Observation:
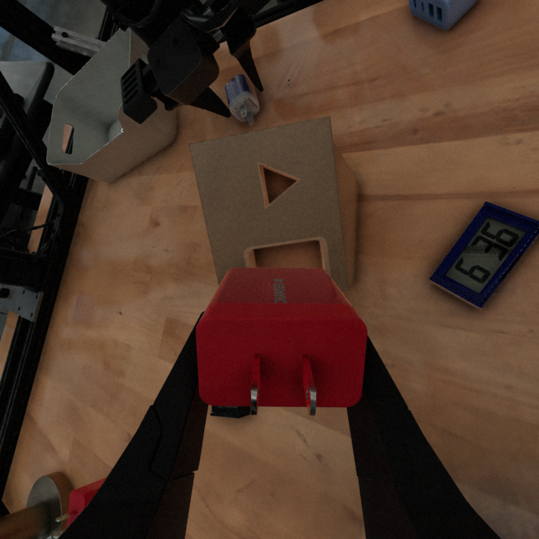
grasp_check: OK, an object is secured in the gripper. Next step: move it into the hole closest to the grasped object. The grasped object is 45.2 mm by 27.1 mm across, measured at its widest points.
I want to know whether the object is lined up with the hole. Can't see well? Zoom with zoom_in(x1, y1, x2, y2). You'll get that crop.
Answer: zoom_in(150, 180, 410, 440)
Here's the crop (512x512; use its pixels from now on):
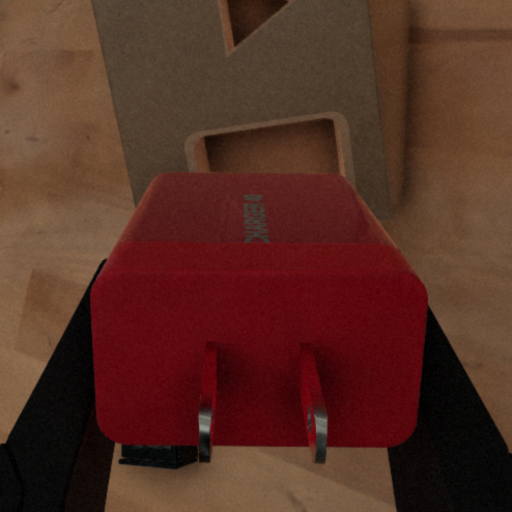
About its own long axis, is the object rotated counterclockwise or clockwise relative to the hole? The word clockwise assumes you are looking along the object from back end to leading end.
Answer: clockwise
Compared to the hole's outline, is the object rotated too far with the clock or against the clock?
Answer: with
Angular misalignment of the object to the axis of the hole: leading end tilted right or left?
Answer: left
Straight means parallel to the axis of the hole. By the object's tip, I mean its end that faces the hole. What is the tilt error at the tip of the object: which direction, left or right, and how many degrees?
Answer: Left, 4°
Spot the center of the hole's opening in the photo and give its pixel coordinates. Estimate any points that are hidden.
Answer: [270, 170]
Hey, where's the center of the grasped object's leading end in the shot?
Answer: [250, 229]
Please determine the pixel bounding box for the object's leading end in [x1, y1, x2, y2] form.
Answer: [148, 170, 352, 285]
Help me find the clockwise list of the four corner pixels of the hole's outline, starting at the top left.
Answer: [191, 138], [338, 115], [348, 203], [206, 222]
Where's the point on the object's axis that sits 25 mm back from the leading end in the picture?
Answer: [252, 273]
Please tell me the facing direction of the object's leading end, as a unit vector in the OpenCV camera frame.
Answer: [0.00, -0.24, 0.97]
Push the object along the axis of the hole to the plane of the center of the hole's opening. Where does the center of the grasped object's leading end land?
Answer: [259, 169]
